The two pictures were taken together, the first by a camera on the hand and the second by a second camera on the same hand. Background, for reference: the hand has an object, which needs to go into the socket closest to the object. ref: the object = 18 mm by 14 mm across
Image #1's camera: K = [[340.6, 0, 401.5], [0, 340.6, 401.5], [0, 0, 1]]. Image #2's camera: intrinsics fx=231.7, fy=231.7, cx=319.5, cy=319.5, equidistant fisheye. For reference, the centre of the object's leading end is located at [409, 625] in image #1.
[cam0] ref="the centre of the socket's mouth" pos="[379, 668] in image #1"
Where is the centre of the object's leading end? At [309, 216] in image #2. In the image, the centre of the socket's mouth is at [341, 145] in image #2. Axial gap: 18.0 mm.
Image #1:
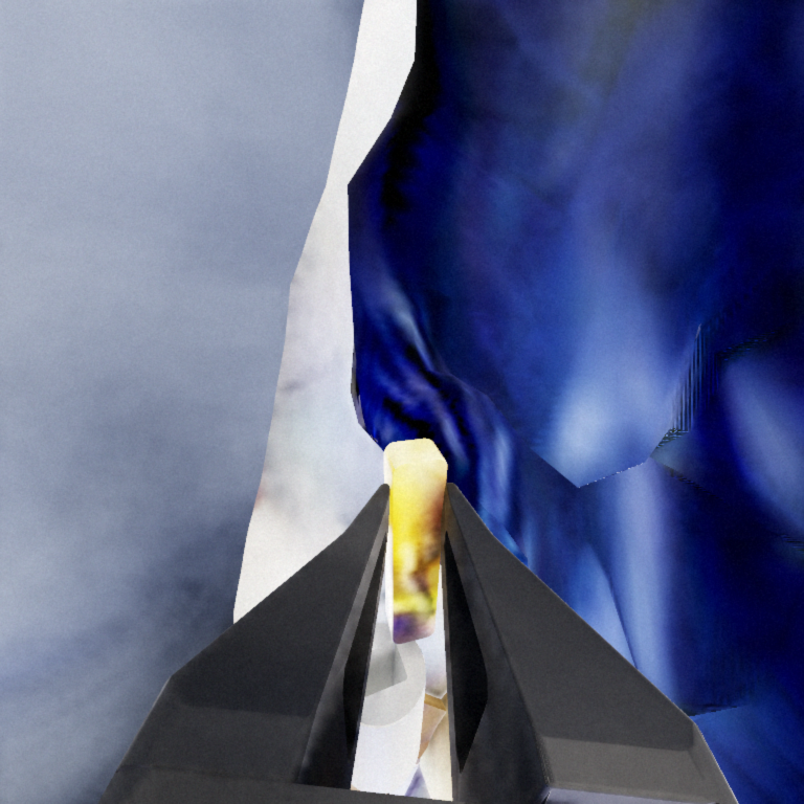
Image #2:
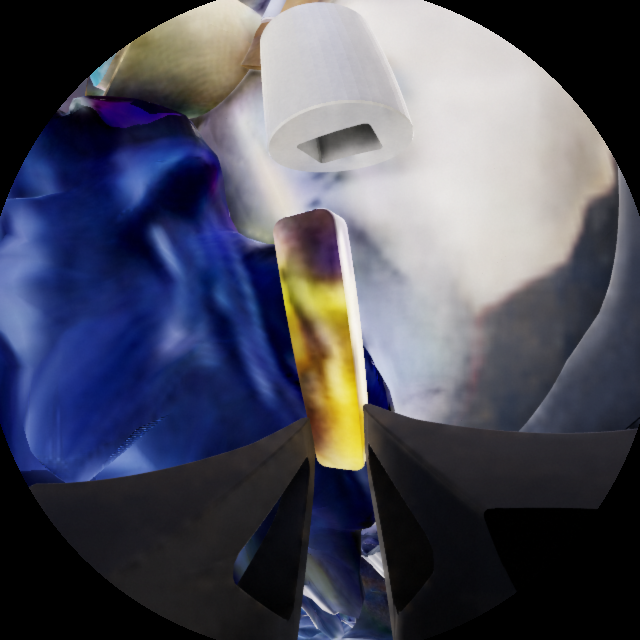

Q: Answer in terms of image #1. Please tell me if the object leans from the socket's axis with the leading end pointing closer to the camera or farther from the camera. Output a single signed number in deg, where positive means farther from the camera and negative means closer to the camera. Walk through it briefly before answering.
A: If it were straight, the object would be seen about 34° from end-on
It's seen about 33° from end-on
Its rear end leans 34 - 33 = 1° closer to the camera, so its leading end points farther from the camera
Final answer: +1

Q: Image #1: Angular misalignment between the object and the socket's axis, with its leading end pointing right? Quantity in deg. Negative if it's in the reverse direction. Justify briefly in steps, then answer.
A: Leading end at [409, 625]
50 mm back along its center line: [412, 534]
If it were straight, that would be at [415, 532]
The difference has a component of 2.8 px left
At about 2.77 px/mm, that's 2.8 / 2.77 = 1.0 mm
Its rear end leans asin(1.0 / 50) = 1° that way, so its leading end points right
Final answer: +1

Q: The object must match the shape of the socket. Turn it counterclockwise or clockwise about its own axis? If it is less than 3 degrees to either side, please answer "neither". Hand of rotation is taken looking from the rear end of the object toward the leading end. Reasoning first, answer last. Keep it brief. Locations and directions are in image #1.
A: Across its leading end, its midline runs from [390, 629] to [428, 620]
Matched to the socket, that would run from [391, 632] to [427, 618]
So it's rolled about 7° clockwise
Final answer: counterclockwise

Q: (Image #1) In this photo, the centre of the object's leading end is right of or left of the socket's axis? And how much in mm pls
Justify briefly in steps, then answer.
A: Leading end at [409, 625], socket at [379, 668]
Gap along the axis ≈ 18.0 mm
Pushed straight in, it lands at [408, 653]
Its miss has a component of 27.7 px right
Scale that way ≈ 2.33 px/mm
Offset = 27.7 / 2.33 = 11.9 mm
Final answer: right, 11.9 mm

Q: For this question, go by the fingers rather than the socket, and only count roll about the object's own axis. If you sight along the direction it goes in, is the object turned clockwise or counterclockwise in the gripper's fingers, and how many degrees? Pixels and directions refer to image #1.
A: Counterclockwise, 17 degrees

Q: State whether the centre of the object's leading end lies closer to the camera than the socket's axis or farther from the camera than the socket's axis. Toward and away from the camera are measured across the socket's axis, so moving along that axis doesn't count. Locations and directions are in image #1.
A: farther

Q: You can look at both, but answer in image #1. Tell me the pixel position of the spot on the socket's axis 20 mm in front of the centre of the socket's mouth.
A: [380, 636]

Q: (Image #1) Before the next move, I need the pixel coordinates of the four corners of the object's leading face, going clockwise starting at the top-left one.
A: [387, 613], [423, 605], [433, 637], [394, 647]

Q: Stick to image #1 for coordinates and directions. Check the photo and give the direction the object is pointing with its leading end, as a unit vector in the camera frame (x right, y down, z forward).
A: [-0.01, 0.92, 0.40]

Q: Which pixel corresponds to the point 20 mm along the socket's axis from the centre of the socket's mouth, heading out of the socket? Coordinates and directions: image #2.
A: [353, 212]

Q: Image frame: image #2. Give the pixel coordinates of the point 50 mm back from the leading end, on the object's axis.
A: [334, 380]

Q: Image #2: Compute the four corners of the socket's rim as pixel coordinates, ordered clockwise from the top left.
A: [294, 146], [368, 122], [383, 148], [321, 164]

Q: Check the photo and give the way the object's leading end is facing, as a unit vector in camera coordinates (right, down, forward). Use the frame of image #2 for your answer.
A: [-0.15, -0.97, -0.21]

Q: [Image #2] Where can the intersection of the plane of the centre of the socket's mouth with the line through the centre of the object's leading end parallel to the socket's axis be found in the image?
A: [301, 161]
